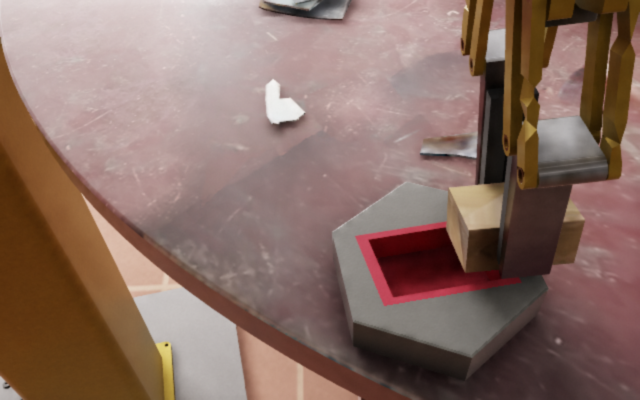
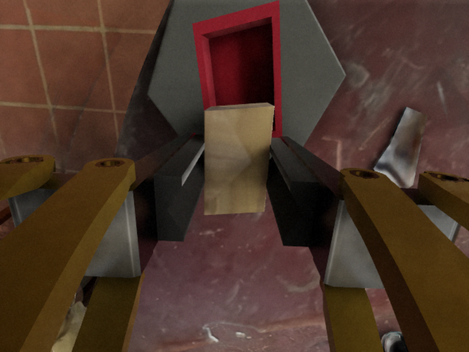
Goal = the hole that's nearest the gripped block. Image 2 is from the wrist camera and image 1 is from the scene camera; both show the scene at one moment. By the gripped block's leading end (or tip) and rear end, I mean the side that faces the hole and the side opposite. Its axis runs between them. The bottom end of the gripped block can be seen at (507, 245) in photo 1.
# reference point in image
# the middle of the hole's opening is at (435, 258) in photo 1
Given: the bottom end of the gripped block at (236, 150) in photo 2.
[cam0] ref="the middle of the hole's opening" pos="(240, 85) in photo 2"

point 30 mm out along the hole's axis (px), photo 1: (442, 219)
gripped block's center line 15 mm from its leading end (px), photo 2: (236, 157)
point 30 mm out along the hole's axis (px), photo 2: (232, 88)
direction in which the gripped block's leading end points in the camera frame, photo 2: [0.01, -0.34, 0.94]
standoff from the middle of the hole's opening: 7 mm
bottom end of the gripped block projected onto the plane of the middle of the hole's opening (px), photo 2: (238, 147)
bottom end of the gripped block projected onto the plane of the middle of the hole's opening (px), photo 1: (504, 254)
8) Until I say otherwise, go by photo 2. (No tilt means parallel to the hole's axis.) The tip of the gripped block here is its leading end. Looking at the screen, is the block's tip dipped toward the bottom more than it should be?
Yes
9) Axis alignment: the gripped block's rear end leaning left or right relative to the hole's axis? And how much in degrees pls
7 deg right
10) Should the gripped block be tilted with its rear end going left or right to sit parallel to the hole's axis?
left
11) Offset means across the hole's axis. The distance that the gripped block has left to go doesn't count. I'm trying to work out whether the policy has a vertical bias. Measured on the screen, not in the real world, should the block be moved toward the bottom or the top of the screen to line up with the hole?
Top
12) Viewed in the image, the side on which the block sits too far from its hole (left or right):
Left
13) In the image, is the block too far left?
Yes
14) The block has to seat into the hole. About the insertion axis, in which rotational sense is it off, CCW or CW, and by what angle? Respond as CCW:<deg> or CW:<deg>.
CW:8
